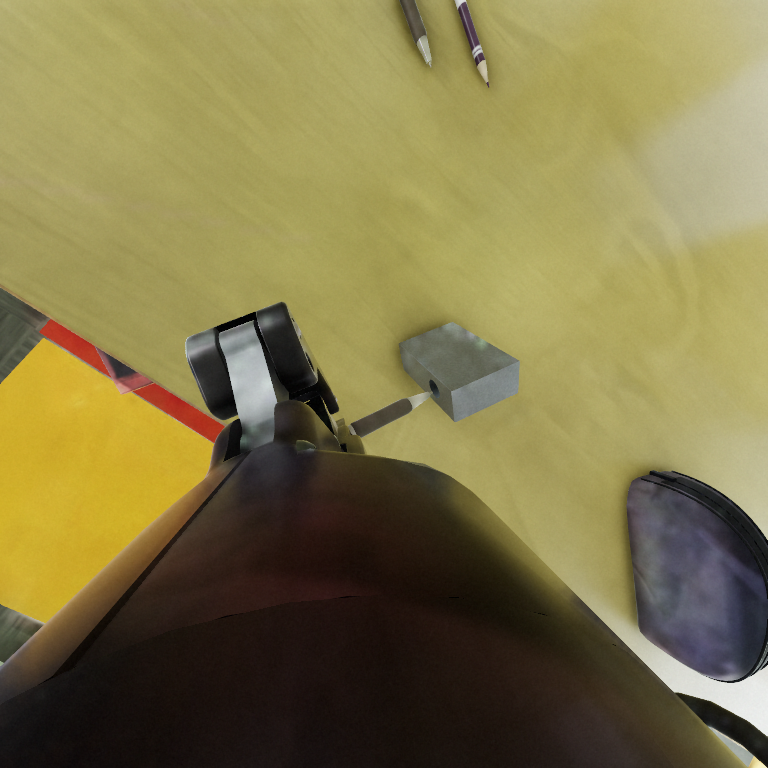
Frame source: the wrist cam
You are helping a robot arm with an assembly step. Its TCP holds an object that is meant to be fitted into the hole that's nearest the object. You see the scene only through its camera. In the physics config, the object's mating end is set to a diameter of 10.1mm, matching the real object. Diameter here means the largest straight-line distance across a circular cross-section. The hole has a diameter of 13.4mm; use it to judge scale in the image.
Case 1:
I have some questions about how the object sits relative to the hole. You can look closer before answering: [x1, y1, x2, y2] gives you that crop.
[380, 340, 490, 450]
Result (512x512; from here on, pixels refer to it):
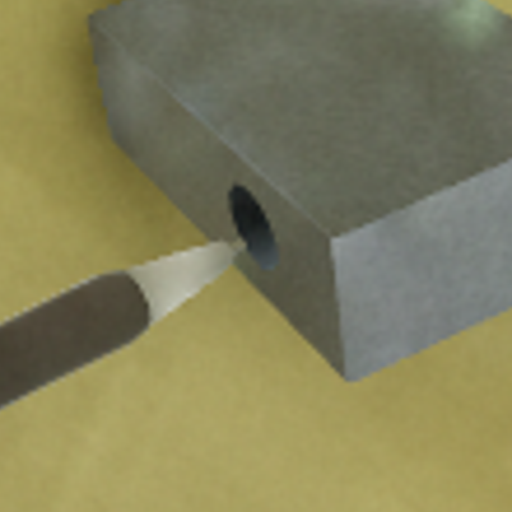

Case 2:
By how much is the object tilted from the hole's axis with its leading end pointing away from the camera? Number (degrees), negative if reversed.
+9

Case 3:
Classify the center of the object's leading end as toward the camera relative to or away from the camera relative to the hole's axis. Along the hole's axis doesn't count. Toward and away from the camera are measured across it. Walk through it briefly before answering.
Leading end at (244,243), hole at (253,228)
Gap along the axis ≈ 4.7 mm
Pushed straight in, it lands at (273,230)
Its miss has a component of 17.5 px toward the camera
Scale that way ≈ 2.46 px/mm
Offset = 17.5 / 2.46 = 7.1 mm
=> toward

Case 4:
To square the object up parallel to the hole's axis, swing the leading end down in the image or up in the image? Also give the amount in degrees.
2° down

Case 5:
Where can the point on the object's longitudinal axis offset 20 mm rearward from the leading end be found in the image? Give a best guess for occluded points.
(123,304)

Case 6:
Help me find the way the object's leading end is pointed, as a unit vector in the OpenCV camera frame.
[0.85, -0.39, 0.35]
